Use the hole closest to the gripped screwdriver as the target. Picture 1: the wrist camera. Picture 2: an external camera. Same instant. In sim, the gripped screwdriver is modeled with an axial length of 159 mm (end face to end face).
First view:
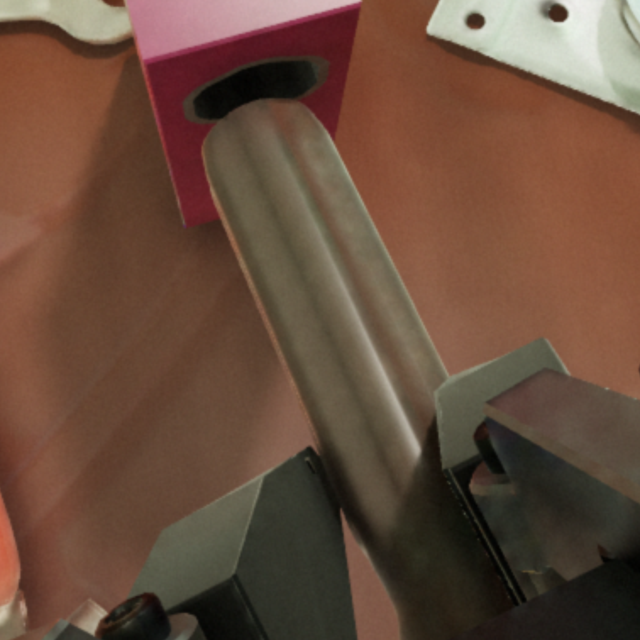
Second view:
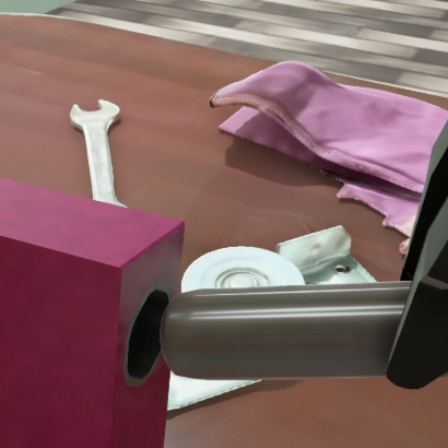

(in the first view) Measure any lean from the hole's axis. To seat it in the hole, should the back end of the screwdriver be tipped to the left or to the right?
left
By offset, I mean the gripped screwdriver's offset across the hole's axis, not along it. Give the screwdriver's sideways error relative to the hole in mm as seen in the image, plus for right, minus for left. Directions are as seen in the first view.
-2.4 mm
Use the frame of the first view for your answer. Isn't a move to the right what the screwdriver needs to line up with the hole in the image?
Yes
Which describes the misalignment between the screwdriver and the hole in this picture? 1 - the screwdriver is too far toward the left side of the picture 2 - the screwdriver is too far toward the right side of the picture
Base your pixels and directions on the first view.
1
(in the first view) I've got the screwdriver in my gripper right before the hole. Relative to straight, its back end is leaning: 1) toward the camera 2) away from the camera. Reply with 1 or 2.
1
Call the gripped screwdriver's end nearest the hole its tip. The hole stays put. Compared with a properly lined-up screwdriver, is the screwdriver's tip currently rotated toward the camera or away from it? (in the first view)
The tip is rotated 16° away from the camera.
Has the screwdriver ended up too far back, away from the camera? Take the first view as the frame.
No
